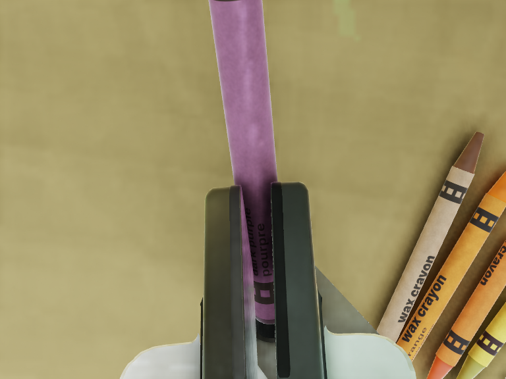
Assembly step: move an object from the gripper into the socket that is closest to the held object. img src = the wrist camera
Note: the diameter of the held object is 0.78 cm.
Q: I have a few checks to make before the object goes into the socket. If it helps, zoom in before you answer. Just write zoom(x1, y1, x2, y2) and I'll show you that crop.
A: zoom(200, 190, 380, 370)
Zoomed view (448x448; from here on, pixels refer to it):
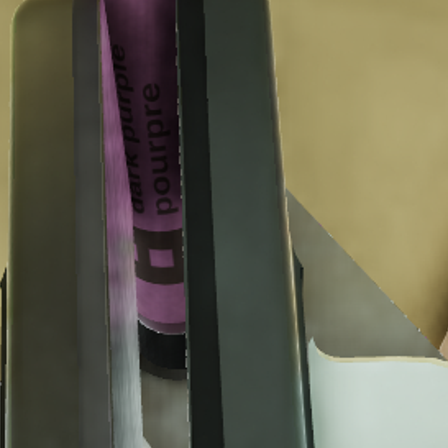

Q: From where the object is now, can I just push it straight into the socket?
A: No. Swing the object's rear end 11 deg closer to the camera, pivoting on its leading end. Then guide it straight in.
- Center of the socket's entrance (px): (178, 325)
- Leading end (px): (175, 304)
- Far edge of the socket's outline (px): (175, 283)
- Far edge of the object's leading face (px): (172, 272)
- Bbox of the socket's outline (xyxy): [130, 283, 227, 369]
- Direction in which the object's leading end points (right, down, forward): [0.10, 0.81, 0.58]
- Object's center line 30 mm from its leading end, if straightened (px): (156, 78)
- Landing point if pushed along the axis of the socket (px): (176, 321)
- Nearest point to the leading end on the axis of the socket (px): (177, 308)
